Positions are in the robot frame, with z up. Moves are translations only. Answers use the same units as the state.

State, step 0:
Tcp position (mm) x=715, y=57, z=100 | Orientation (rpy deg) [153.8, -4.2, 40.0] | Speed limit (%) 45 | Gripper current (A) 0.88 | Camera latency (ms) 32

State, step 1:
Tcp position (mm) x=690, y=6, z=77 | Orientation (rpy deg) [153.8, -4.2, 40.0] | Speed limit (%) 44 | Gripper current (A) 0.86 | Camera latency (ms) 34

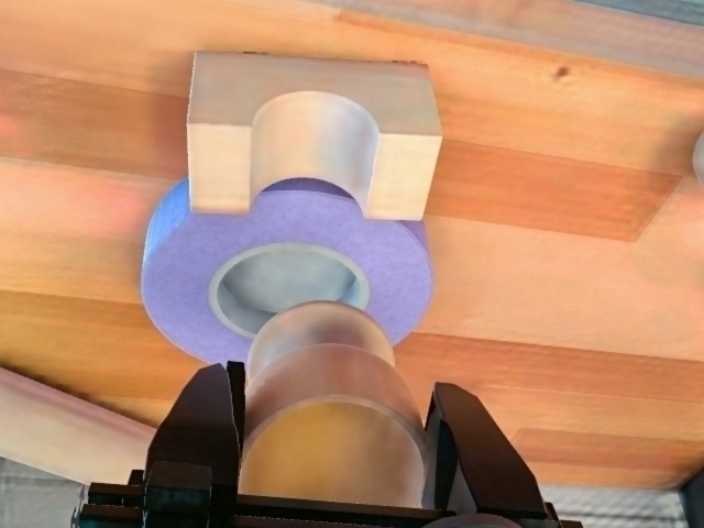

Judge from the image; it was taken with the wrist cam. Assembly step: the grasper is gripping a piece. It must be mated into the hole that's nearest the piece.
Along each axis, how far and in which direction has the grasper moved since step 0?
x=-25, y=-51, z=-23

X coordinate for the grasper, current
690
